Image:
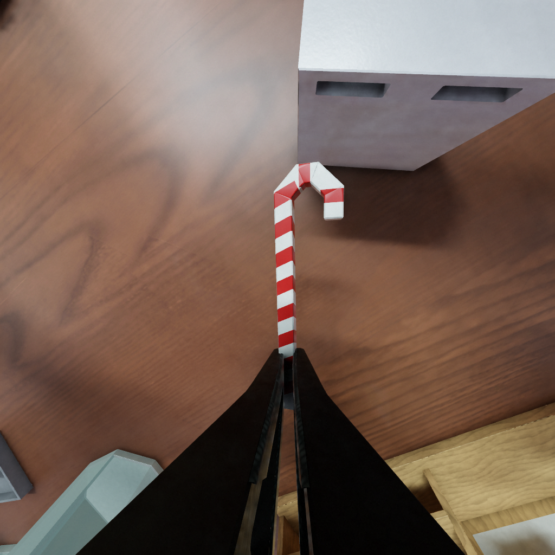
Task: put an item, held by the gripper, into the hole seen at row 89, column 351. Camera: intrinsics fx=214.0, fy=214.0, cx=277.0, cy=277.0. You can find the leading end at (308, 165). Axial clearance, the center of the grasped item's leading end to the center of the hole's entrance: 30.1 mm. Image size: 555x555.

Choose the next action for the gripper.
Swing the item's back end 7° left, pivoting on its leading end. Twist it 9° clockwise, as seen from its back end. Move the item 12.1 mm right and 11.5 mm farther from the camera. Then slide it straight in.

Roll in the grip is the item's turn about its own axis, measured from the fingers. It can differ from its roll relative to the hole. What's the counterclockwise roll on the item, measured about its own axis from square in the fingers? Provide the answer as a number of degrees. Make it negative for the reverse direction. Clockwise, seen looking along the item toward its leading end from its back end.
+9
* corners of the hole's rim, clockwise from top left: (317, 80), (391, 83), (382, 97), (315, 95)
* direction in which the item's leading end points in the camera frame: [-0.03, -0.99, -0.16]
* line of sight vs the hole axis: 60°
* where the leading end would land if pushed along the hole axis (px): (318, 67)
